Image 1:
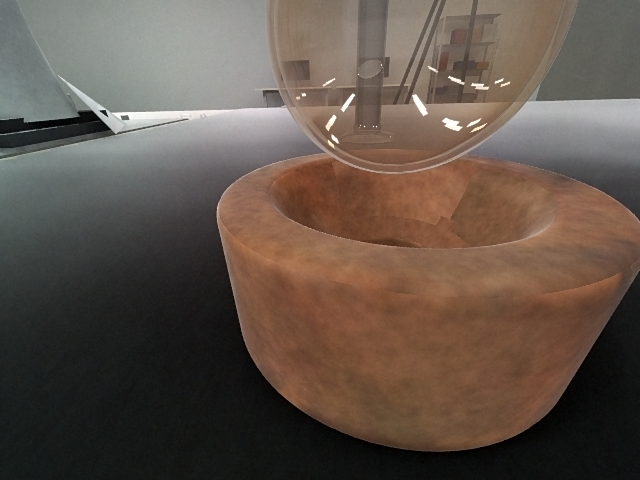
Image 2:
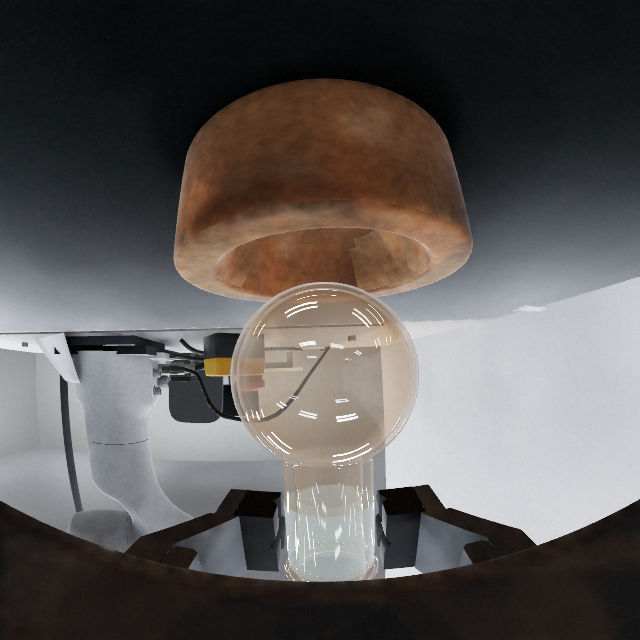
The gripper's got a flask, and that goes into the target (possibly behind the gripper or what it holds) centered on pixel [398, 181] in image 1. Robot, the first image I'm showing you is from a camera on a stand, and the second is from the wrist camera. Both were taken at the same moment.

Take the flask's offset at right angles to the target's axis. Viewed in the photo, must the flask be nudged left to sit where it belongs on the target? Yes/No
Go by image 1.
No
